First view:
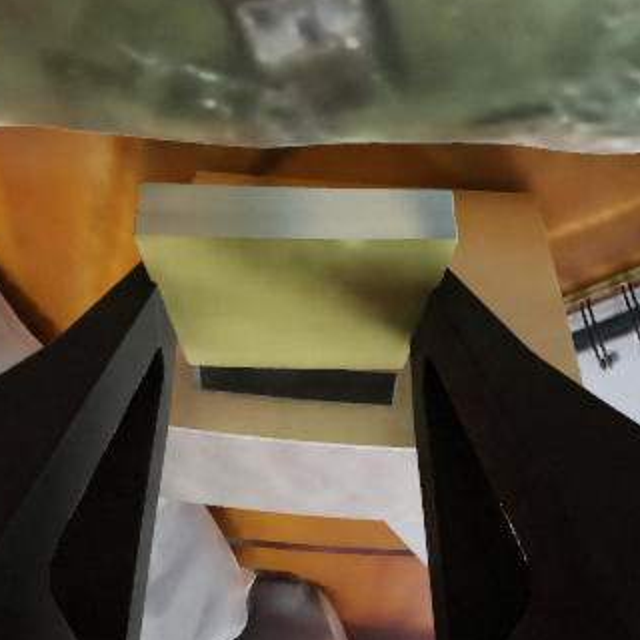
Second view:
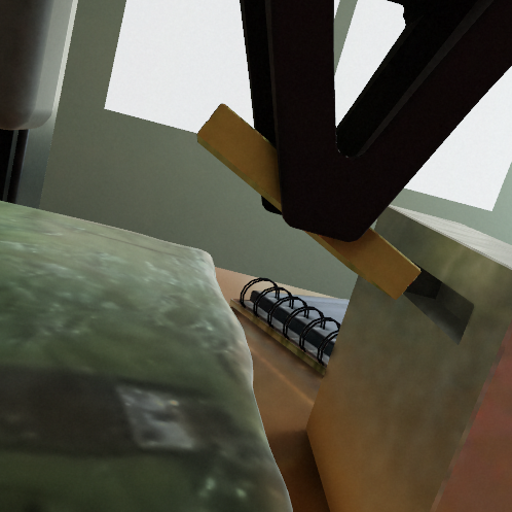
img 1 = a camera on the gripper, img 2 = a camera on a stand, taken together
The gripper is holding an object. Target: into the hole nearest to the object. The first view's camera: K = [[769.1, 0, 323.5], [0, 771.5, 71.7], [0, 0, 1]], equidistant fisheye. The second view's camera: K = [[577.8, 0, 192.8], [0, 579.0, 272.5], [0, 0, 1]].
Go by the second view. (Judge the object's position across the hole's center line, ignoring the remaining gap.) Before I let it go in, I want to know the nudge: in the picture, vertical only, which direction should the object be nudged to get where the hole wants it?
Down
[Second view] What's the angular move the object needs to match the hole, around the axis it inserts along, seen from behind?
4.8 degrees clockwise
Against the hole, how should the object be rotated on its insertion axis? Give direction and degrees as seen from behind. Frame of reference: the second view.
Clockwise 4.8°
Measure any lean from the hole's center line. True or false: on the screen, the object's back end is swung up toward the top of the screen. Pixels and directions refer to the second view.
True
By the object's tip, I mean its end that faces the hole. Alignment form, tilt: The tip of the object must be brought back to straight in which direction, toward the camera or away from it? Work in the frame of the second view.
The tip must be brought back 3.2° toward the camera.
